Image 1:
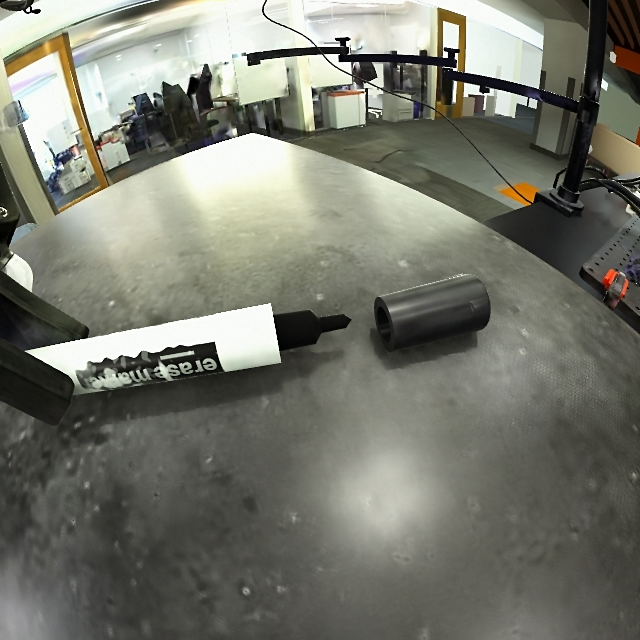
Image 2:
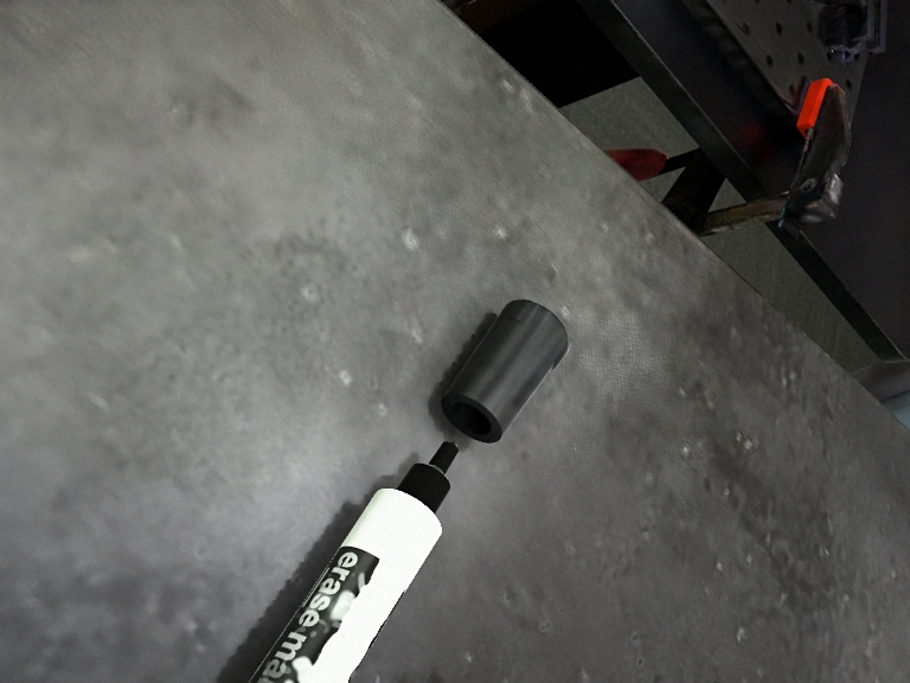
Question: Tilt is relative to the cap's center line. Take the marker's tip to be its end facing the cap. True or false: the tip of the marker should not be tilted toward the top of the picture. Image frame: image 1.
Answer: False
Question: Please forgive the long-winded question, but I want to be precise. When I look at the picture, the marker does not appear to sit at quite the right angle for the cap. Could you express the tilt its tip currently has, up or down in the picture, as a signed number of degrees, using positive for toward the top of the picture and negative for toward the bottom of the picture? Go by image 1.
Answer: -3°
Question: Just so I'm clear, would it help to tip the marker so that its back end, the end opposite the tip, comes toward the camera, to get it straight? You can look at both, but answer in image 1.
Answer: No
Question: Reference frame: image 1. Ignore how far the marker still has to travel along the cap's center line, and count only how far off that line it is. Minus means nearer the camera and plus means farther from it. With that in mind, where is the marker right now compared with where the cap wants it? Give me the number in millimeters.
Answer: -1 mm
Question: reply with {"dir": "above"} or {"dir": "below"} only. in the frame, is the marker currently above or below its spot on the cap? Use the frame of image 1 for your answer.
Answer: {"dir": "above"}
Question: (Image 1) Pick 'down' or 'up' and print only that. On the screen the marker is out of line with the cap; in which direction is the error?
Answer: up
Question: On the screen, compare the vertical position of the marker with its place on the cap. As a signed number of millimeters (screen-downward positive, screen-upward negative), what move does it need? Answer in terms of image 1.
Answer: +3 mm
